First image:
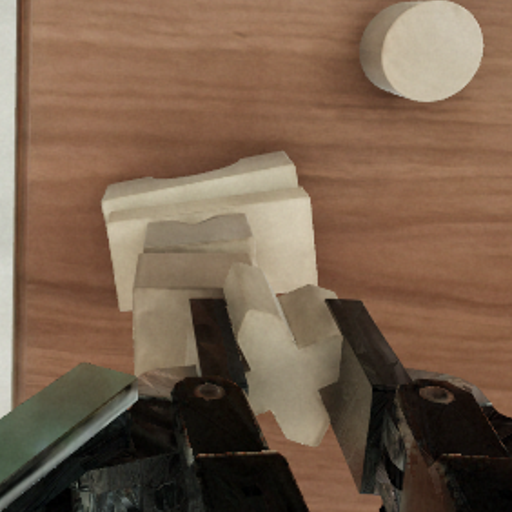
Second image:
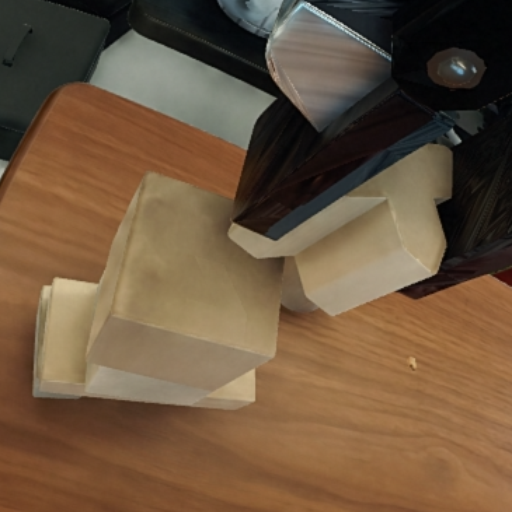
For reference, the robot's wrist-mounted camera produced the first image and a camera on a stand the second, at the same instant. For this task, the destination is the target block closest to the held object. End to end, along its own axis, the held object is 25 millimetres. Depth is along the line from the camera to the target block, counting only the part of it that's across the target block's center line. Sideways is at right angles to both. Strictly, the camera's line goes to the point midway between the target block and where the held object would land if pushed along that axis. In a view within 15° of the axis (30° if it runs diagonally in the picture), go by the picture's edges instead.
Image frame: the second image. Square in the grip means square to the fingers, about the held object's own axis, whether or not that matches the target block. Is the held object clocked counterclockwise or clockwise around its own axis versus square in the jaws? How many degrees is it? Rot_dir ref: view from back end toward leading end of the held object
17.8 degrees clockwise
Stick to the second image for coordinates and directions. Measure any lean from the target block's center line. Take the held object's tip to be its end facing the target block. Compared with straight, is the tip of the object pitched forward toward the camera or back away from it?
The tip is pitched back away from the camera.
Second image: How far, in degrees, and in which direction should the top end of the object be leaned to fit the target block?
4.7° to the left
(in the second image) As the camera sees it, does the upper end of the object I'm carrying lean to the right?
Yes
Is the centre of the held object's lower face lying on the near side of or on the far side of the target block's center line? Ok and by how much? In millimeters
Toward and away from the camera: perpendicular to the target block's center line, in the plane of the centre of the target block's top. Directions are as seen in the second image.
14.8 mm to the far side
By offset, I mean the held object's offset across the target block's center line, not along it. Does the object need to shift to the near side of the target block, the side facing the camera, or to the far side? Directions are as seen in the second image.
near
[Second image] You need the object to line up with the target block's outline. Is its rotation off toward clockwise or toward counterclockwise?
It's off toward clockwise.
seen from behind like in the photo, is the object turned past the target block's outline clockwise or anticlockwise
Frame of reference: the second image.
clockwise
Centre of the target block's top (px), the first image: (196, 346)
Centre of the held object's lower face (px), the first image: (264, 324)
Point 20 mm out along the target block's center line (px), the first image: (198, 383)
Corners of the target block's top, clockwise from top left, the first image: (131, 287), (261, 287), (259, 404), (134, 403)
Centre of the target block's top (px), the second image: (209, 260)
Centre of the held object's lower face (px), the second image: (308, 228)
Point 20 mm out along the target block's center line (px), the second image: (259, 202)
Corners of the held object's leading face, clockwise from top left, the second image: (285, 145), (377, 223), (333, 319), (224, 235)
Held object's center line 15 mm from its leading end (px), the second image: (360, 194)
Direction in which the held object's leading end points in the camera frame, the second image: [-0.55, 0.18, 0.82]
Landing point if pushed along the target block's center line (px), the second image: (289, 245)
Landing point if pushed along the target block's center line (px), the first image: (261, 313)
